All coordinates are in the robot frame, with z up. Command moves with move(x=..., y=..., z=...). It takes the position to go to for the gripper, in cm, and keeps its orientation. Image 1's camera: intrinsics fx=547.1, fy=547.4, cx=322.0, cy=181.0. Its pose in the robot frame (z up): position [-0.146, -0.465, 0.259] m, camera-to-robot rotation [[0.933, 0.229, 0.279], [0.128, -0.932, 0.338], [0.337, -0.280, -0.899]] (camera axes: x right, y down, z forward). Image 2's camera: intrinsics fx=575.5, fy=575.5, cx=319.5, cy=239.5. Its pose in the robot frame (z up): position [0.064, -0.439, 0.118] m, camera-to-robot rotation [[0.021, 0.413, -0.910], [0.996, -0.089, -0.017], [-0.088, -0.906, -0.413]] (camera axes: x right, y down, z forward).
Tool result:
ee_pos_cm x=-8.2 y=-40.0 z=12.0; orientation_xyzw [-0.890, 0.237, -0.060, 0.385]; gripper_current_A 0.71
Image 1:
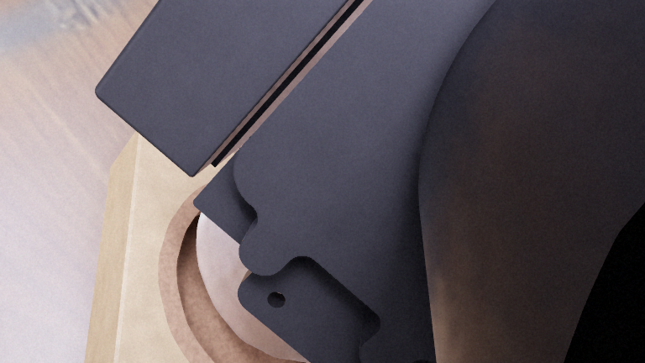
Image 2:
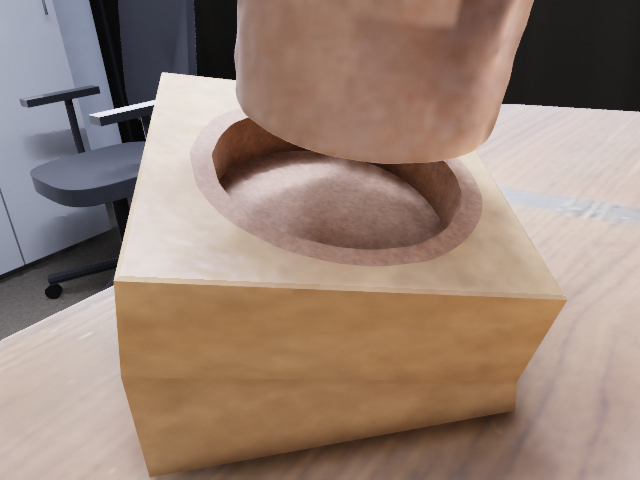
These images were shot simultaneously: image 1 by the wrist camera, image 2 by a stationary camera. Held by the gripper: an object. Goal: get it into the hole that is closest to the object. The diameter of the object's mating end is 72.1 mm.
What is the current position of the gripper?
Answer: x=-8.2 y=-40.0 z=12.0
